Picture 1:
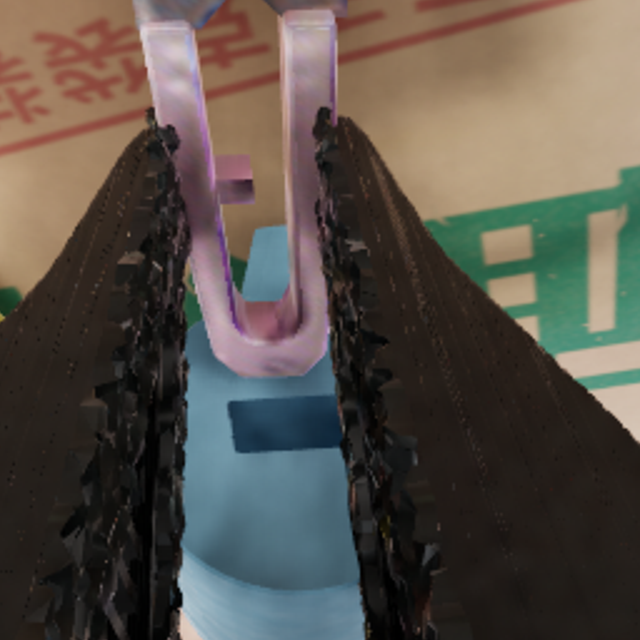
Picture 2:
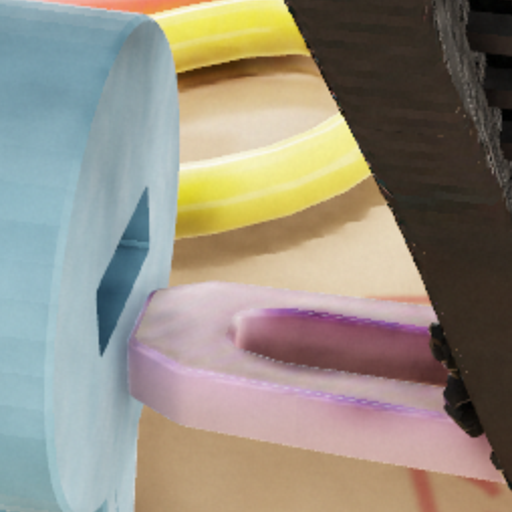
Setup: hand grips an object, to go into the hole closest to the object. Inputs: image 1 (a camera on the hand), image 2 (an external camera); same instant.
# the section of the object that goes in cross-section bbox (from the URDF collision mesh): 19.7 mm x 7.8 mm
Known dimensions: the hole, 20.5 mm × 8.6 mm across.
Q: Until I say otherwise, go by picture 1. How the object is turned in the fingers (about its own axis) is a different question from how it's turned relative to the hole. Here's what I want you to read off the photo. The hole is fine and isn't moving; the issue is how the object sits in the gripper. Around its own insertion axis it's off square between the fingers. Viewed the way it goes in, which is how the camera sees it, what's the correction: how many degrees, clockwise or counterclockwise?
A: 2 degrees counterclockwise

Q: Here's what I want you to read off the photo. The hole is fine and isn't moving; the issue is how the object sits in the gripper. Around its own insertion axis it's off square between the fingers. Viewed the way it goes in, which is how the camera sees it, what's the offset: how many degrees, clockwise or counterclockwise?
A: 2 degrees clockwise

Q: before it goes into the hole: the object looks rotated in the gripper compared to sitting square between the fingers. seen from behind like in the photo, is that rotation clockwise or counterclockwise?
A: clockwise

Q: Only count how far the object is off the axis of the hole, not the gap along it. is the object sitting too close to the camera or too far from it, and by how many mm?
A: too far from the camera, 11.2 mm

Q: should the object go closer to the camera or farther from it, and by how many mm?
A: closer to the camera, 11.2 mm

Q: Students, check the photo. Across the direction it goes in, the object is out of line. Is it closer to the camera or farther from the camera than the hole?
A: Farther

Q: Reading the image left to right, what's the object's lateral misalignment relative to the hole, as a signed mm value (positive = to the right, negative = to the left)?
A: -3.3 mm

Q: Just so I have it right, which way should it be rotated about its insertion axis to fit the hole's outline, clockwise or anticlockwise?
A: Anticlockwise

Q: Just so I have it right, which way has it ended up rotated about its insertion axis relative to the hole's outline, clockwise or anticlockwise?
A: Clockwise

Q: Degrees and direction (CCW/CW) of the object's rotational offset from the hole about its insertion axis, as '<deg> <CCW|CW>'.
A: 2 CW
